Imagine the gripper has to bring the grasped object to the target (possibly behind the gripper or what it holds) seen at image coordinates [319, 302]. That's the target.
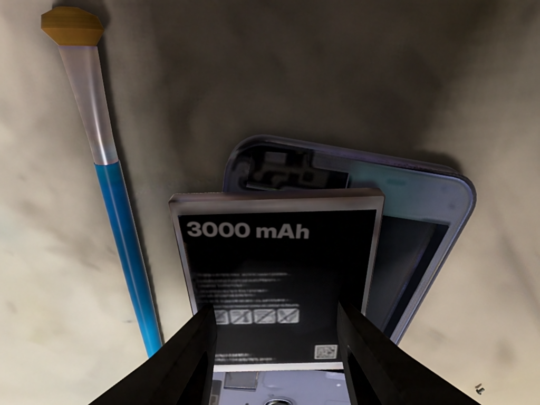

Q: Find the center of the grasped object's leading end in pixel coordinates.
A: (278, 289)
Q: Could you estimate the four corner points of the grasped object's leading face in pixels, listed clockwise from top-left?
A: (171, 193), (380, 186), (354, 357), (207, 361)
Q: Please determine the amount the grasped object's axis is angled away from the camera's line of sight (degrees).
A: 44°
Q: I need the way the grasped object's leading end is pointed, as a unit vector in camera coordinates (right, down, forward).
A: [0.00, -0.46, 0.89]
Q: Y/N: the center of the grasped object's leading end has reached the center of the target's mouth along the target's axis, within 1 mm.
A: yes
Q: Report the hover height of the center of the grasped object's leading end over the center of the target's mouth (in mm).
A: 0.3 mm
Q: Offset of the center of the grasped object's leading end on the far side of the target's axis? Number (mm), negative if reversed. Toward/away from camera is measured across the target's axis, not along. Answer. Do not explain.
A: -8.6
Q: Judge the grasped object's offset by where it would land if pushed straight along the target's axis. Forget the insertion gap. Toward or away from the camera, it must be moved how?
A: Away from the camera
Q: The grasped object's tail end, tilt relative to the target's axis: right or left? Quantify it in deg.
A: 0°
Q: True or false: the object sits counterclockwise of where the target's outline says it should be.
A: True.
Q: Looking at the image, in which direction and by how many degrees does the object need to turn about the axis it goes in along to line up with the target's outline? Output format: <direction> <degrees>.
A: clockwise 12
